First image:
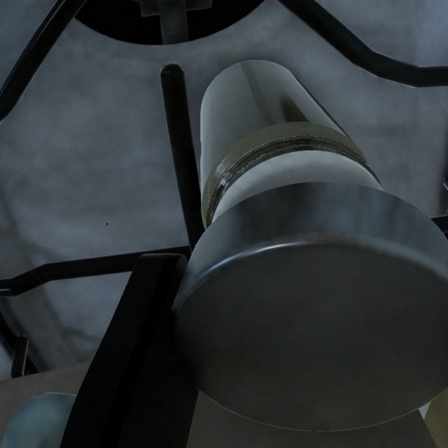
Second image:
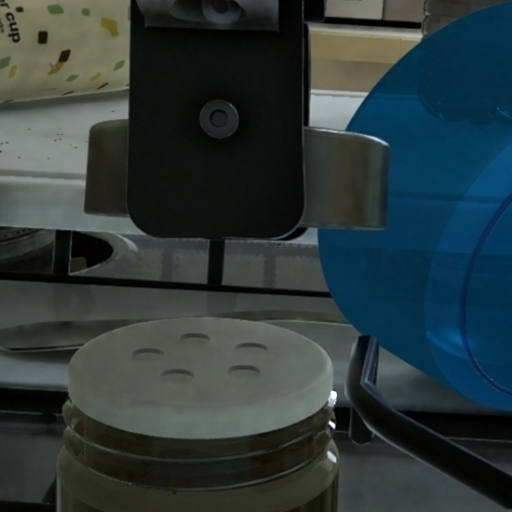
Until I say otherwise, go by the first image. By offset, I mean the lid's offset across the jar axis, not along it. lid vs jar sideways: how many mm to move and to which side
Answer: 0.9 mm, right
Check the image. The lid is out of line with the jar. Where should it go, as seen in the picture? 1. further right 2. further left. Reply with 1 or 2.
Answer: 1
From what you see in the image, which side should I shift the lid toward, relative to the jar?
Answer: The right
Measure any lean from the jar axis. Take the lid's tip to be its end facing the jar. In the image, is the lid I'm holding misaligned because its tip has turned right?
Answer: Yes
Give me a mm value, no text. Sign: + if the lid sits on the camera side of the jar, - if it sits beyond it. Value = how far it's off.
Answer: 4.6
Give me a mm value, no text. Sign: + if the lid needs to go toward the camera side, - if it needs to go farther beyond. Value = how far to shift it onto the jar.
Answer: -4.6
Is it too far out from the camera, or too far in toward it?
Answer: Too far in toward the camera, 4.6 mm.
